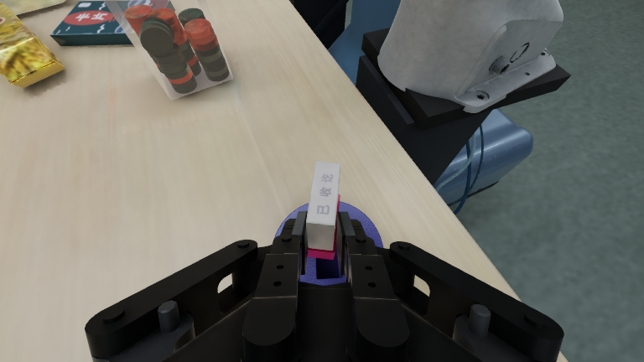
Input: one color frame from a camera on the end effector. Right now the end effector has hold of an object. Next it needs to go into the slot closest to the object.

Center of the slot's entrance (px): (327, 250)
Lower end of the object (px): (323, 230)
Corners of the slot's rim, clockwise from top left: (313, 225), (337, 224), (343, 277), (316, 279)
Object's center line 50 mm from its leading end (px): (324, 203)
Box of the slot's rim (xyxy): [313, 224, 343, 279]
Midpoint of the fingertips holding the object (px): (322, 230)
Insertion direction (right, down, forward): [0.00, 0.50, 0.87]
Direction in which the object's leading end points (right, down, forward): [0.00, 0.47, 0.89]
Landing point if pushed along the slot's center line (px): (323, 236)
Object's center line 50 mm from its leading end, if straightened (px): (323, 199)

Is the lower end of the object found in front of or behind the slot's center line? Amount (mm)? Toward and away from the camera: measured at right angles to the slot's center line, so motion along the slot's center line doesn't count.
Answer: Behind, 9.9 mm

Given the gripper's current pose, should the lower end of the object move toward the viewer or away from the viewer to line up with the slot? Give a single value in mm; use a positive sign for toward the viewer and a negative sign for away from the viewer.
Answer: 9.9

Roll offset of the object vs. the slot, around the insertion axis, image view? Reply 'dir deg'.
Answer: cw 10

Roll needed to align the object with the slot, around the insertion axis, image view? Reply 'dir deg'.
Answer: ccw 10

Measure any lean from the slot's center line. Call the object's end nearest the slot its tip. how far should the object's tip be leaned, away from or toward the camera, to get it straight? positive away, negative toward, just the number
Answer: -2°

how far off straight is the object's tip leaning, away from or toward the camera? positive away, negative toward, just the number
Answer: +2°

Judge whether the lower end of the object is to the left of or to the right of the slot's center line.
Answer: Left

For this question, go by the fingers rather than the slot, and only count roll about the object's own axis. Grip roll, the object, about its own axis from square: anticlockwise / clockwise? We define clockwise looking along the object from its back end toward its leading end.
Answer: Clockwise
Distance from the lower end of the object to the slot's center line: 10.5 mm
